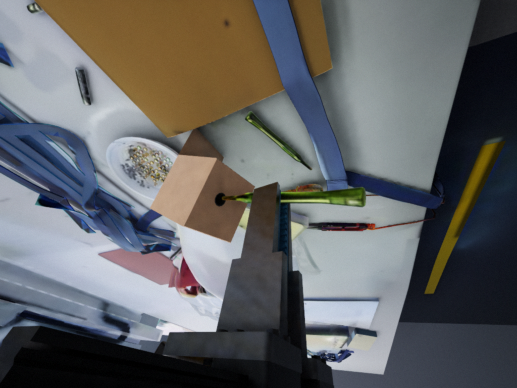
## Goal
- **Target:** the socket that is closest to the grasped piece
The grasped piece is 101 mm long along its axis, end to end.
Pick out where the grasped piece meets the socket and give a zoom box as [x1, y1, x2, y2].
[180, 140, 280, 240]
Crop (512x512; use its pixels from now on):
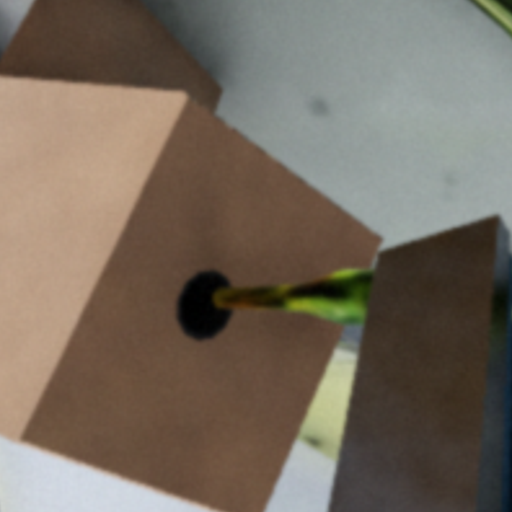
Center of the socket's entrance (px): [206, 305]
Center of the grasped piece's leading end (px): [220, 298]
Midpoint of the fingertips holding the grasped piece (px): [472, 293]
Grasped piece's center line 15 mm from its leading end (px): [293, 297]
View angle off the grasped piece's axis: 45°
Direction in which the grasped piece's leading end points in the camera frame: [-0.81, 0.02, 0.58]
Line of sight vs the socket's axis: 39°
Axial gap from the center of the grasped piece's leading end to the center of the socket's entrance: 3 mm
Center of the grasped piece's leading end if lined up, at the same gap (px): [216, 308]

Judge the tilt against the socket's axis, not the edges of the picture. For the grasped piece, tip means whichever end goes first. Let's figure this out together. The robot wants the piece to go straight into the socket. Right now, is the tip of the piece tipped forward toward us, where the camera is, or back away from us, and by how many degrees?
Forward toward us, 4 degrees.

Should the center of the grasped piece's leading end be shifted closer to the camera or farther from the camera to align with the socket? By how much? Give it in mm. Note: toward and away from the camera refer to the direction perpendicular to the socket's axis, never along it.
0 mm

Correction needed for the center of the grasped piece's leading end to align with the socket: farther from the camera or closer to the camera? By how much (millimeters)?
0 mm

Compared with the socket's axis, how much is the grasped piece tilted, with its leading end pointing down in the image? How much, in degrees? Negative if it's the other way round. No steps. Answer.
12

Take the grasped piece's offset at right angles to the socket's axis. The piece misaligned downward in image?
No

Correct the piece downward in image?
Yes
